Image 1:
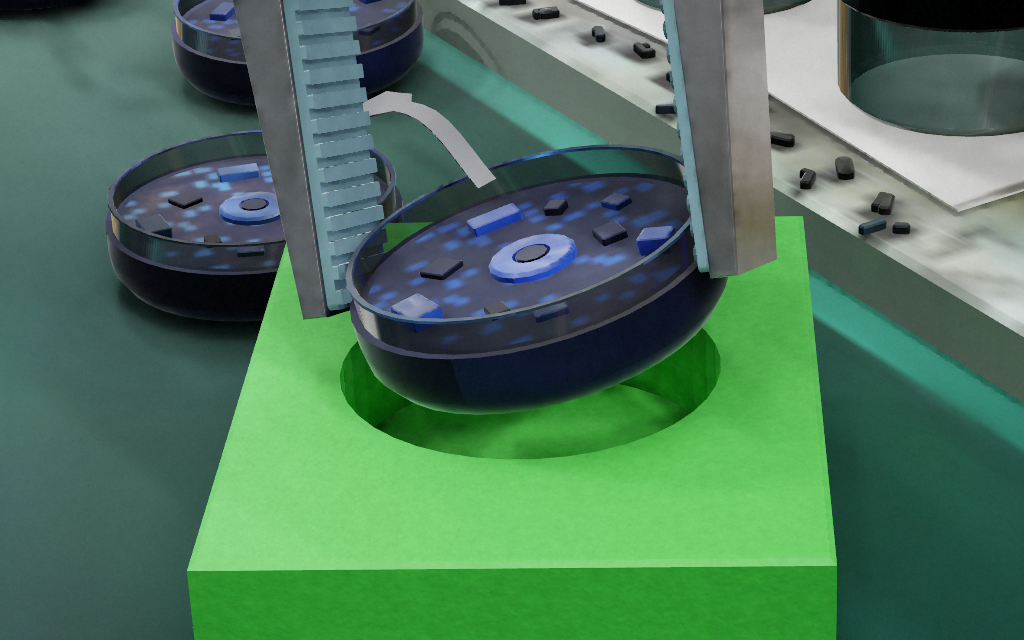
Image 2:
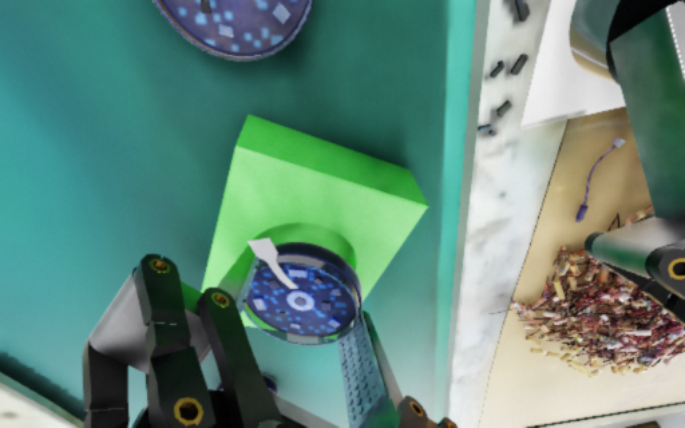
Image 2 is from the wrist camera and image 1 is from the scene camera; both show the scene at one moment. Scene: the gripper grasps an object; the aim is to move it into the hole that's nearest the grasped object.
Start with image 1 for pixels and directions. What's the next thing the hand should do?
Swing the object's rear end 12.6° right, pivoting on its leading end. Move the object 4 mm left and 2 mm to the far side. Then slide it straight in.
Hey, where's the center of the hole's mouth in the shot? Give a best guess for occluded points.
(530, 366)
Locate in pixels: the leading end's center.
(554, 331)
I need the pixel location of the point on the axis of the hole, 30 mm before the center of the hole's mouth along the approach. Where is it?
(523, 211)
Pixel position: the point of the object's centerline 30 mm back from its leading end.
(509, 179)
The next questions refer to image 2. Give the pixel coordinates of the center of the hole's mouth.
(300, 266)
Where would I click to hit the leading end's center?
(306, 281)
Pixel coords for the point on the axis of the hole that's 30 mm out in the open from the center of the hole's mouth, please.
(299, 309)
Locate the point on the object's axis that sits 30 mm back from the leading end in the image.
(293, 323)
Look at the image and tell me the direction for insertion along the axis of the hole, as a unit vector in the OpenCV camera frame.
[-0.09, -0.61, 0.79]
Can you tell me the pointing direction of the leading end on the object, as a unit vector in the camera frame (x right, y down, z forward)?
[0.12, -0.54, 0.83]
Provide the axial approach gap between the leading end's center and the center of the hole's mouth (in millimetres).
8 mm
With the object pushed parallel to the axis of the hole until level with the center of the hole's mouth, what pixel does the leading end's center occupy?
(306, 270)
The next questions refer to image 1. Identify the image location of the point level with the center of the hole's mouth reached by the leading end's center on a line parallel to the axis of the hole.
(555, 371)
